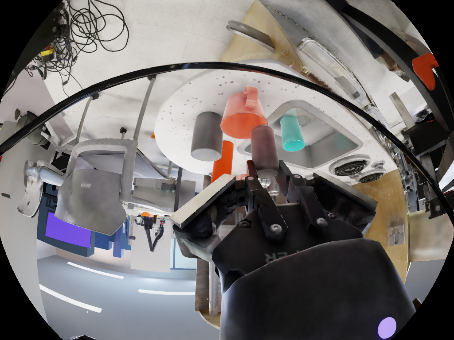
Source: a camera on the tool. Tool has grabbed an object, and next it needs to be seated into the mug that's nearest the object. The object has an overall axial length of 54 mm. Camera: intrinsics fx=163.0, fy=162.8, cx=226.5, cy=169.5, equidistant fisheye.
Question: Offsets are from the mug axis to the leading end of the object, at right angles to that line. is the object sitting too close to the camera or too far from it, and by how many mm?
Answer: too close to the camera, 6 mm
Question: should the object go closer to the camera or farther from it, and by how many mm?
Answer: farther from the camera, 6 mm
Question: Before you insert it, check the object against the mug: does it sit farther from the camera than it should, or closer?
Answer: Closer
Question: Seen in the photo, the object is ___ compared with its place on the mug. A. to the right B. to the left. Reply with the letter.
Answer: A
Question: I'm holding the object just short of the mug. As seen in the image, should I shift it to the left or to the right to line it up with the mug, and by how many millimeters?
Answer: To the left, 20 mm
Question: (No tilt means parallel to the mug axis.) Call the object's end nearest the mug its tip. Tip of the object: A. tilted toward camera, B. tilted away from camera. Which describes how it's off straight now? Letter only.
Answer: B
